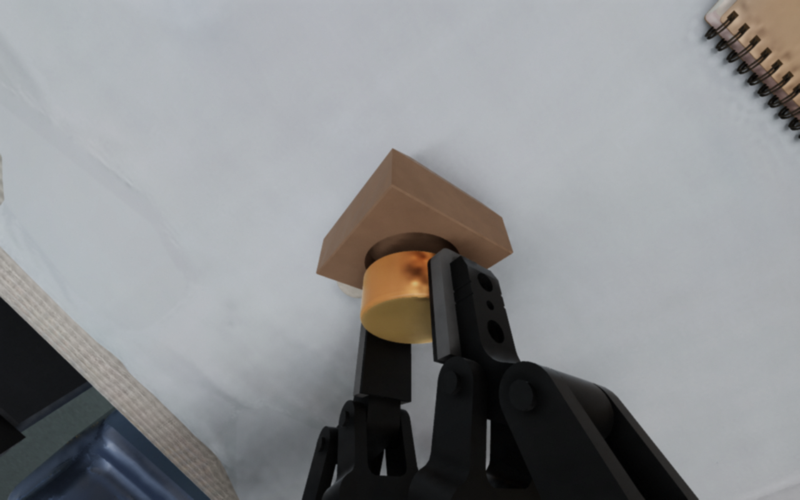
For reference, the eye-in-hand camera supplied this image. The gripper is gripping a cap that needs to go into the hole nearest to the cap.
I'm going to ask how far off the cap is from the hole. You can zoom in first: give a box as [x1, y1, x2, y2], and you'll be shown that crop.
[340, 190, 500, 350]
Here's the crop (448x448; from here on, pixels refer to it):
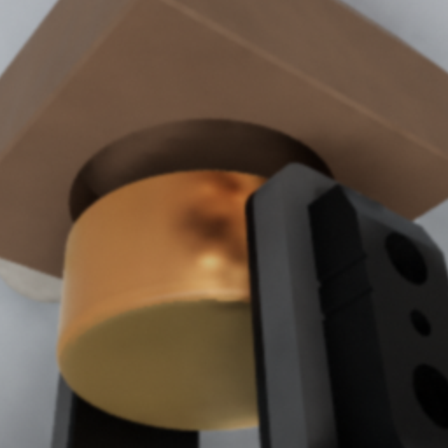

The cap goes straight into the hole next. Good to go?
Yes. It's lined up and straight, so slide it straight in.
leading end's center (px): [204, 257]
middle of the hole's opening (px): [202, 209]
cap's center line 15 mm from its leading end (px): [206, 349]
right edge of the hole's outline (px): [337, 205]
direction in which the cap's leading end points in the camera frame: [0.02, -0.76, 0.65]
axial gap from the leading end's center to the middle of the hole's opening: 9.0 mm
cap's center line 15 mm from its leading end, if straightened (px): [207, 350]
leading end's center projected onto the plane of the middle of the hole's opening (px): [202, 208]
